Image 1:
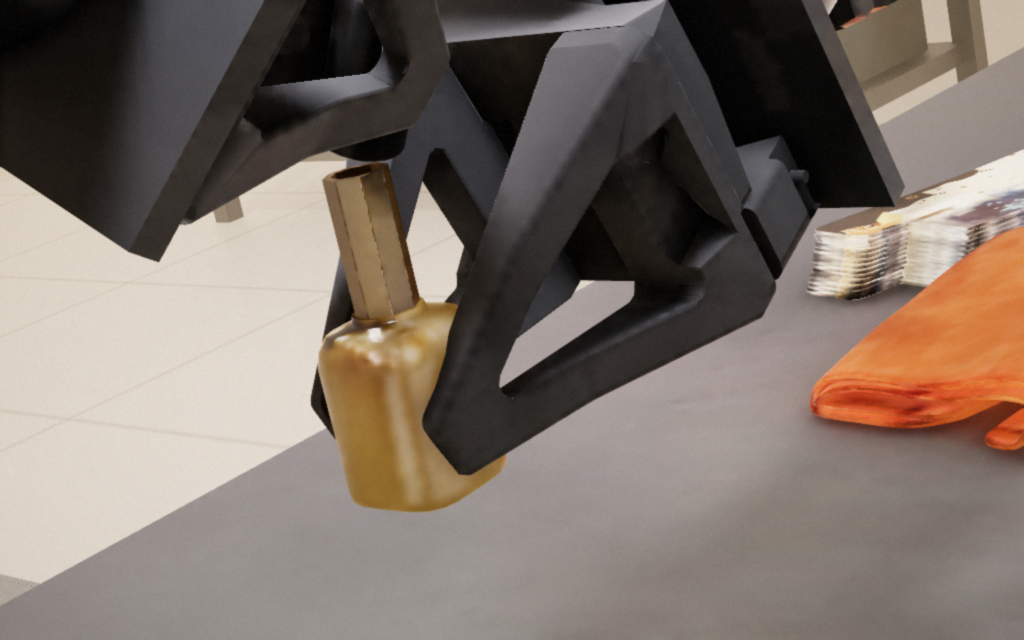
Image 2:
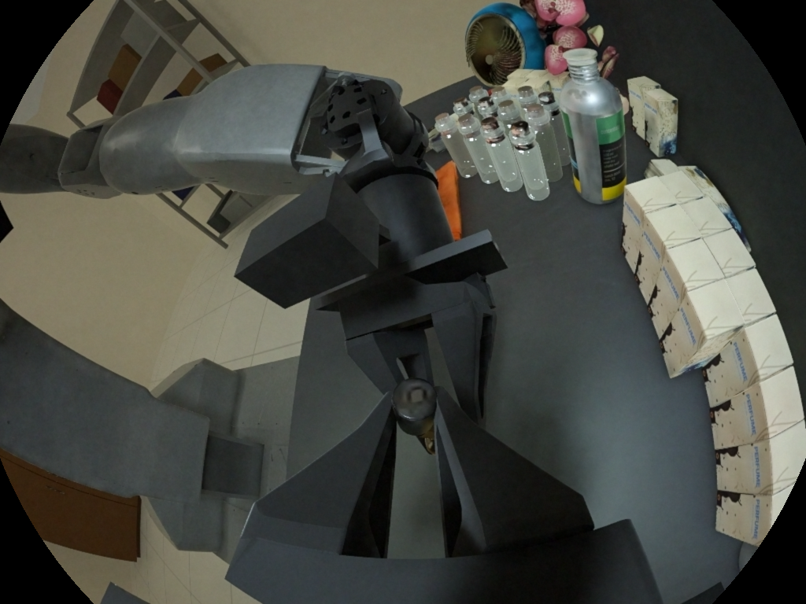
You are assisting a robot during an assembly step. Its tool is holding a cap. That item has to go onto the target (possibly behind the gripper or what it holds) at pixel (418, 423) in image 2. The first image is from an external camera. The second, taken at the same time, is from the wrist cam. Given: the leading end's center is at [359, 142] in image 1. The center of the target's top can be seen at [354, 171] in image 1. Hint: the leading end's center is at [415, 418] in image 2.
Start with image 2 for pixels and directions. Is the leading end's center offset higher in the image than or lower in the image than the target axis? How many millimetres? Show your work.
Leading end at [415, 418], target at [418, 423]
Gap along the axis ≈ 4.7 mm
Pushed straight on, it lands at [420, 419]
Its miss has a component of 4.3 px up in the image
Scale that way ≈ 2.23 px/mm
Offset = 4.3 / 2.23 = 1.9 mm
Final answer: Higher, 1.9 mm
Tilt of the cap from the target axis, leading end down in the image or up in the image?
Down
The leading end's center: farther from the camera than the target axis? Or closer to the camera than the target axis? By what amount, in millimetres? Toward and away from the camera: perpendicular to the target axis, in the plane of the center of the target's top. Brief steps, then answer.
Image 2: leading end at [415, 418], target at [418, 423]
Image 1: leading end at [359, 142], target at [354, 171]
Let g be the gap along the axis, d the offset away from image 2's camera, and s the offset downward in image 2
s ≈ -1.9 mm
In image 2 it looks 1.8 mm out along the axis: 0.47 g + 0.88 d + 0.01 s = 1.8
In image 1 it looks 4.7 mm out along the axis: 0.98 g + 0.18 d - 0.07 s = 4.7
Solving: g = 4.7 mm, d = -0.5 mm
Final answer: Closer, 0.5 mm
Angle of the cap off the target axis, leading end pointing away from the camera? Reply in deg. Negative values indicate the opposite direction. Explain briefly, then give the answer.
Leading end at [415, 418]
20 mm back along its center line: [415, 405]
If it were straight, that would be at [390, 409]
The difference has a component of 18.5 px closer to the camera
At about 2.31 px/mm, that's 18.5 / 2.31 = 8.0 mm
Its rear end leans asin(8.0 / 20) = 24° that way, so its leading end points farther from the camera
Final answer: +24
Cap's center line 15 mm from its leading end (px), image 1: [372, 64]
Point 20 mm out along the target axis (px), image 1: [328, 59]
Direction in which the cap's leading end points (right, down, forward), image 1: [-0.19, 0.84, 0.52]
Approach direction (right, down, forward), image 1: [0.20, 0.94, 0.28]
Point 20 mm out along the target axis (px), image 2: [394, 416]
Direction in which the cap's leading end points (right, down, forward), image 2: [0.05, 0.59, 0.81]
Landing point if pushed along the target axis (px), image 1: [365, 168]
